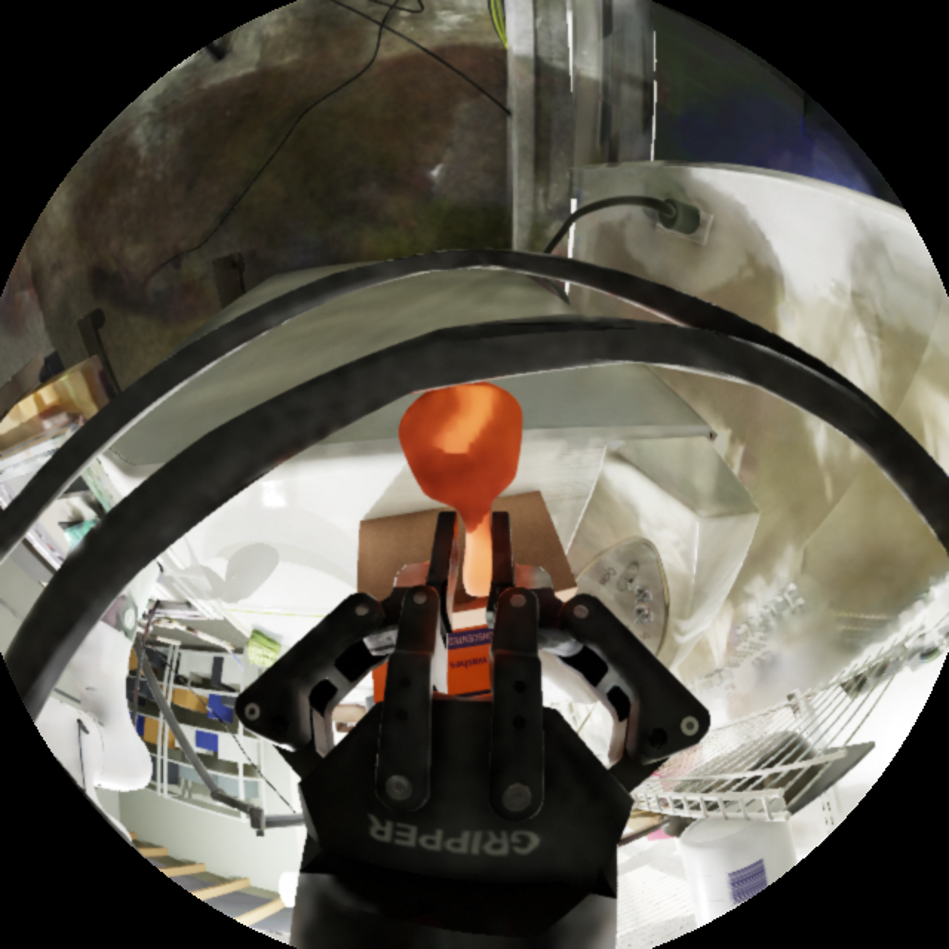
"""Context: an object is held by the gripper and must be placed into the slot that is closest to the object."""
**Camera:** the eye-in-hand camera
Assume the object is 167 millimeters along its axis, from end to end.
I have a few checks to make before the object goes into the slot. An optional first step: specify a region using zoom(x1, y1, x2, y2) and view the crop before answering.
zoom(420, 490, 590, 660)
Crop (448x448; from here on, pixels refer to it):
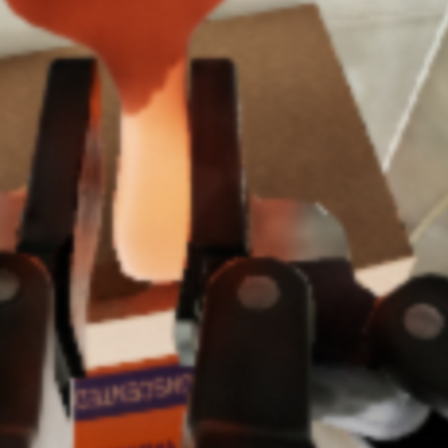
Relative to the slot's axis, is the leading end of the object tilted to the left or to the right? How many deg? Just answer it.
right, 2 deg
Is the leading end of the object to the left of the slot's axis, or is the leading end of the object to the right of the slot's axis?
right
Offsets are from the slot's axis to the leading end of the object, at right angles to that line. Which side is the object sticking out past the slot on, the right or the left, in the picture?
right
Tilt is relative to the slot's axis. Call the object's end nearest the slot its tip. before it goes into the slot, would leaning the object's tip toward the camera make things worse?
no
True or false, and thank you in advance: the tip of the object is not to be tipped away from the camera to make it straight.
True
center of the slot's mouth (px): [105, 281]
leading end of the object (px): [169, 268]
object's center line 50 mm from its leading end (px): [158, 195]
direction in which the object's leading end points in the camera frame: [0.07, 0.59, 0.80]
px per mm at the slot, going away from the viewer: 3.5
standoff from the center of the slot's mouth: 2.7 mm
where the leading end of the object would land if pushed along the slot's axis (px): [170, 273]
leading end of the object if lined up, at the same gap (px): [104, 277]
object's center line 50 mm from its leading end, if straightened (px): [158, 161]
